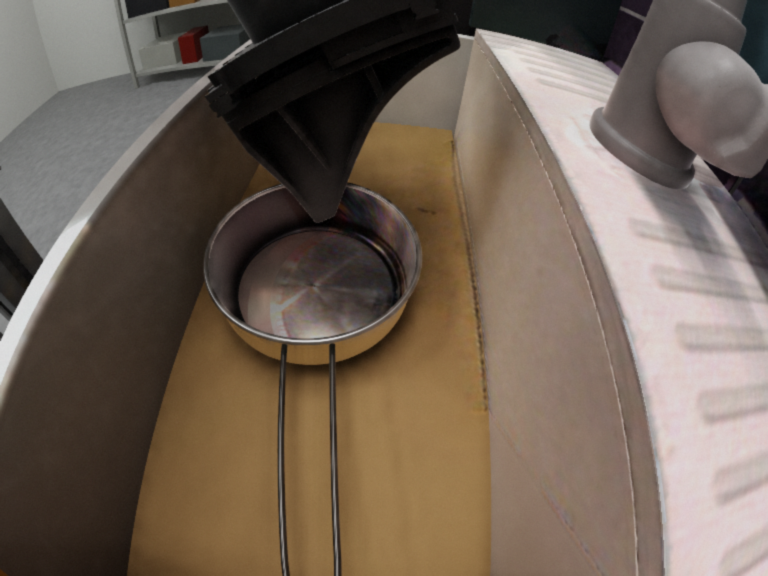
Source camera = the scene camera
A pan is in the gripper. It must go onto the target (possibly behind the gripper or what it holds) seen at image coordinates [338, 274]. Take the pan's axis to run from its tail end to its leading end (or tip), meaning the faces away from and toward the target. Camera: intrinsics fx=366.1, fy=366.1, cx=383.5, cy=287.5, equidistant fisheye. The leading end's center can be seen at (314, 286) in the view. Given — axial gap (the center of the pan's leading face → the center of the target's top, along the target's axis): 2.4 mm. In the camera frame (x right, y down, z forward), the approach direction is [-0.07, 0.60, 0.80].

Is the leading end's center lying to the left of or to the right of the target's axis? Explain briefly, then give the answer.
Leading end at (314, 286), target at (338, 274)
Gap along the axis ≈ 2.4 mm
Pushed straight on, it lands at (315, 289)
Its miss has a component of 24.3 px to the left
Scale that way ≈ 1.9 px/mm
Offset = 24.3 / 1.9 = 12.8 mm
=> left

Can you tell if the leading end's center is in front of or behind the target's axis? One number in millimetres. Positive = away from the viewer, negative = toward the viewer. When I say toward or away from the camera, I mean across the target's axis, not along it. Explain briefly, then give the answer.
Leading end at (314, 286), target at (338, 274)
Gap along the axis ≈ 2.4 mm
Pushed straight on, it lands at (315, 289)
Its miss has a component of 12.9 px toward the viewer
Scale that way ≈ 1.51 px/mm
Offset = 12.9 / 1.51 = 8.5 mm
=> -8.5

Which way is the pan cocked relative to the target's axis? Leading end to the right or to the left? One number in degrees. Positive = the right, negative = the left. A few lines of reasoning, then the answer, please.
Leading end at (314, 286)
30 mm back along its center line: (311, 246)
If it were straight, that would be at (309, 246)
The difference has a component of 1.8 px to the right
At about 2.22 px/mm, that's 1.8 / 2.22 = 0.8 mm
Its tail end leans asin(0.8 / 30) = 2° that way, so its leading end points to the left
=> -2

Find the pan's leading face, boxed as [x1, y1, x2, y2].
[232, 228, 398, 363]

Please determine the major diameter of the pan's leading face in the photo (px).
166 px

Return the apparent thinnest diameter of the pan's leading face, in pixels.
134 px

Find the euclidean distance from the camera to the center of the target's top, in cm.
19.5 cm

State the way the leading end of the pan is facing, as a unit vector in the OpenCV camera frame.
[-0.10, 0.60, 0.79]
